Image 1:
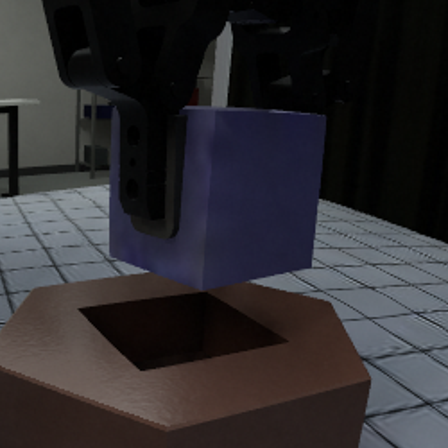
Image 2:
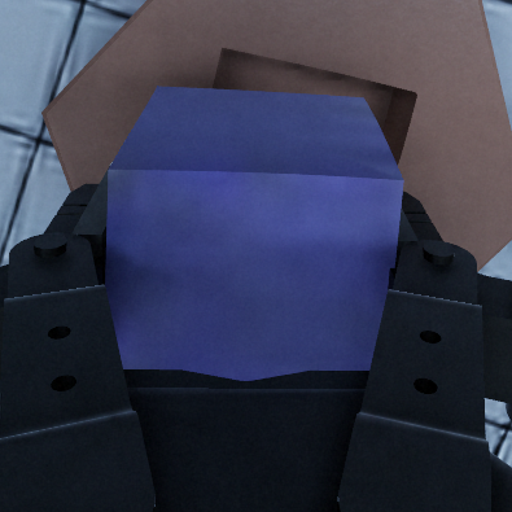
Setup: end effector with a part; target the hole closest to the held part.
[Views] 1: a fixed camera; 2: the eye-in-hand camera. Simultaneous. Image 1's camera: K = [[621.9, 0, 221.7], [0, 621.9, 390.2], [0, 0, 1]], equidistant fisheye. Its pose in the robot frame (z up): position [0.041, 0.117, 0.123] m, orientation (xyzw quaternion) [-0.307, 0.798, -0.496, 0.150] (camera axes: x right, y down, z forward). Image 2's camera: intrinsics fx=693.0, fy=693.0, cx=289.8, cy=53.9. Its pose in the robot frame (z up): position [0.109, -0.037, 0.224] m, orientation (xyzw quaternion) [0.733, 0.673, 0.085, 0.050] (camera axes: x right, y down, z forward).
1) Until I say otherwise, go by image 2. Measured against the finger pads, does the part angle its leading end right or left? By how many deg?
Left, 0.2°
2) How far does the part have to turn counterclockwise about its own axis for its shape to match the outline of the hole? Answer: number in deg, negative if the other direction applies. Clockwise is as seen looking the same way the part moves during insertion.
-10.1
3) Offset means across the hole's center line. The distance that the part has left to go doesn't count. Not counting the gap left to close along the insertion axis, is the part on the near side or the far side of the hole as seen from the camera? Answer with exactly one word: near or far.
near
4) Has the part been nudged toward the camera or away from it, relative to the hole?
Toward it
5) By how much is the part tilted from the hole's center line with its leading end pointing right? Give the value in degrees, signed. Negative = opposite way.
0.2
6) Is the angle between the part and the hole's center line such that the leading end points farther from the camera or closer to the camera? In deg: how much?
Closer, 2.1°
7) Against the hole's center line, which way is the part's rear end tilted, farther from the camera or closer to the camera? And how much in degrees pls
Farther, 2.1°
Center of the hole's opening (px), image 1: [177, 324]
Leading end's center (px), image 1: [208, 261]
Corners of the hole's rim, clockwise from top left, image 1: [75, 308], [204, 290], [291, 342], [140, 372]
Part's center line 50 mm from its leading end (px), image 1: [213, 115]
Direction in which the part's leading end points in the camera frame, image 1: [-0.04, 0.90, 0.44]
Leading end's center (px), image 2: [255, 192]
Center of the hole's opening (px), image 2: [295, 169]
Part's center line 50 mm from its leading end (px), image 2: [257, 313]
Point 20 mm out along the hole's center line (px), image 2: [301, 197]
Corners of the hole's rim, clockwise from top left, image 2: [222, 45], [419, 92], [363, 282], [175, 244]
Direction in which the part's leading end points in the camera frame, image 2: [-0.06, -0.22, 0.97]
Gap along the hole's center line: 21.4 mm
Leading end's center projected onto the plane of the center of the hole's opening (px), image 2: [254, 162]
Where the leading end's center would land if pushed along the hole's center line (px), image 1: [205, 318]
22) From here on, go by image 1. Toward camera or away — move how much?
6.3 mm toward the camera.
